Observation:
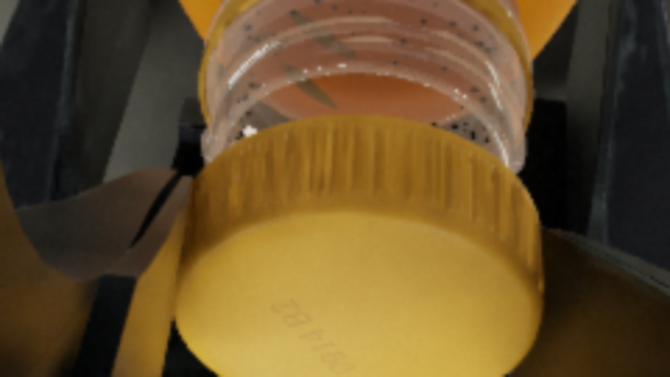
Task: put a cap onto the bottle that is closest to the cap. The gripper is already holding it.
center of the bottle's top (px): (361,178)
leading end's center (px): (360,239)
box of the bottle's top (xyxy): [207, 63, 516, 271]
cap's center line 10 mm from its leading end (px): (356,312)
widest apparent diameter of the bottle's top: 310 px
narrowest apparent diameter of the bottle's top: 208 px
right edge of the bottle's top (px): (515,187)
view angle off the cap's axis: 51°
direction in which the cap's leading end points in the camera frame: [0.02, -0.79, 0.62]
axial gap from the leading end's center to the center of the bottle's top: 4.6 mm
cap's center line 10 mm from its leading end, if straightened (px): (356,311)
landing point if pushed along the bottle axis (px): (361,209)
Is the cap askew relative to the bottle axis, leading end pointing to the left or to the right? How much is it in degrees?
0°
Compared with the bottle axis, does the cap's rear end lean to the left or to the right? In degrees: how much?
0°
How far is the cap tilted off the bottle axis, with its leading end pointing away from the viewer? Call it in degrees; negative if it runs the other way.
-1
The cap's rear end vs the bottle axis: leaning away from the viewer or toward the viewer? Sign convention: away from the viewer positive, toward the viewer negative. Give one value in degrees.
1
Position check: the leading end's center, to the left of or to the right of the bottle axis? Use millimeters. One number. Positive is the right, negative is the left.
0.2
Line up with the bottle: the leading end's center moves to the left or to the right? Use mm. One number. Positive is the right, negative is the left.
-0.2
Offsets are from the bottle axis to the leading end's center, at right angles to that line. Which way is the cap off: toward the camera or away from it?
Away from the camera, 5.2 mm.
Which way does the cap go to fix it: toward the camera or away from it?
Toward the camera, 5.2 mm.
